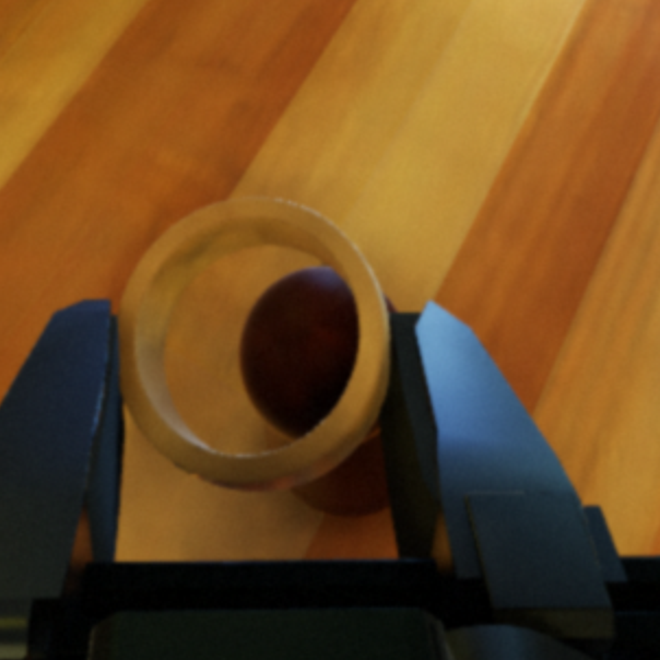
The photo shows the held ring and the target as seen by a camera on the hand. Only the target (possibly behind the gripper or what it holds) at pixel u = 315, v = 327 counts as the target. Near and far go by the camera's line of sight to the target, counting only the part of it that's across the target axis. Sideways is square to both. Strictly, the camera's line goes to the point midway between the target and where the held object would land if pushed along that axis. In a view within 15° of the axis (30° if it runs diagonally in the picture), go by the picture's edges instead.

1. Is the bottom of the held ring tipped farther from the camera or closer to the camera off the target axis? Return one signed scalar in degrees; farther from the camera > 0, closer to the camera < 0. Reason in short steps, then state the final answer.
If it were straight, the held ring would be seen about 18° from end-on
It's seen about 15° from end-on
Its rear end leans 18 - 15 = 3° closer to the camera, so its bottom points farther from the camera
Answer: 3
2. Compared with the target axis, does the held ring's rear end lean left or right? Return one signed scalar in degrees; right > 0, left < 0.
-4
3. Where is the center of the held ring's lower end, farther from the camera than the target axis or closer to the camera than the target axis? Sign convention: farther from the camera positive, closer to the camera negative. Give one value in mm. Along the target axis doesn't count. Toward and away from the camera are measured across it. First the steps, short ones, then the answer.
Bottom at (264, 349), target at (315, 327)
Gap along the axis ≈ 3.6 mm
Pushed straight on, it lands at (268, 355)
Its miss has a component of 5.1 px closer to the camera
Scale that way ≈ 6.1 px/mm
Offset = 5.1 / 6.1 = 0.8 mm
Answer: -0.8
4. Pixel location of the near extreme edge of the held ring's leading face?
(318, 478)
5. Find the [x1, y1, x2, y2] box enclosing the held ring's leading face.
[143, 225, 392, 490]
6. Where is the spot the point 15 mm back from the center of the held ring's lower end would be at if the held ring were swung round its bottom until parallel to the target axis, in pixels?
(250, 320)
